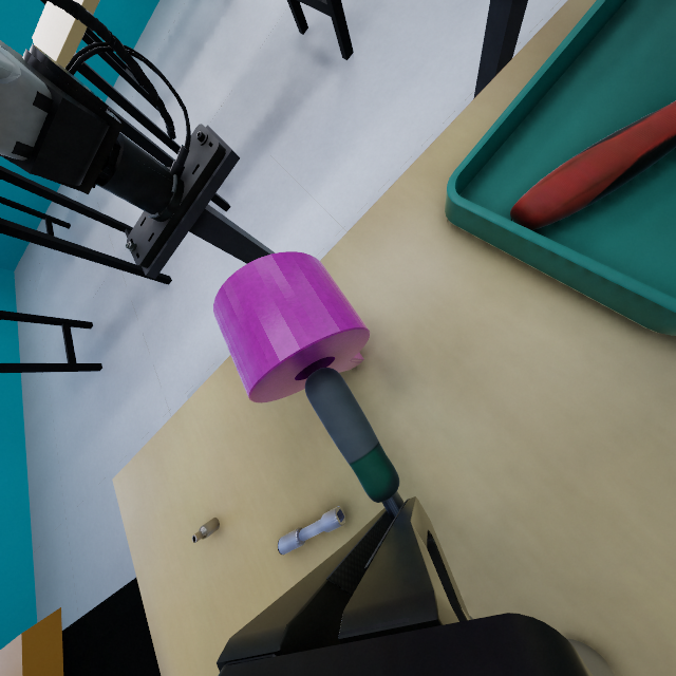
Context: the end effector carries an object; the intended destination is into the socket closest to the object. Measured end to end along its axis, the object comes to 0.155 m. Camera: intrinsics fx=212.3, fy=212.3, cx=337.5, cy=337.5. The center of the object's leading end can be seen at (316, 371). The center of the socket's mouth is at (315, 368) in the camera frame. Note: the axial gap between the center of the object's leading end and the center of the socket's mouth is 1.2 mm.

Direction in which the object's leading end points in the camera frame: [-0.52, -0.80, 0.30]
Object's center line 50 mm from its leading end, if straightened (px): (363, 456)
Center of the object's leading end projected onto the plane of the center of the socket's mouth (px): (315, 369)
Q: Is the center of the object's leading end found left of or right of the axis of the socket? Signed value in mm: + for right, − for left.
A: 0
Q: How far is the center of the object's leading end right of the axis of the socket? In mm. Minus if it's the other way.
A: 0
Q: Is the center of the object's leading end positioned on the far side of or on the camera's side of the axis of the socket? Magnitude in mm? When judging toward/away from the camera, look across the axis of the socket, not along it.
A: Can't tell exactly from this view: probably between 7 mm to the camera's side and 4 mm to the far side. I'd look again from closer, or from another side.
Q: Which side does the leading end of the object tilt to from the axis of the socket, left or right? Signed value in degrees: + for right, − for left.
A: -1
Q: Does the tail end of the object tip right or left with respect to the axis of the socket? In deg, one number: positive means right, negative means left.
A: 1
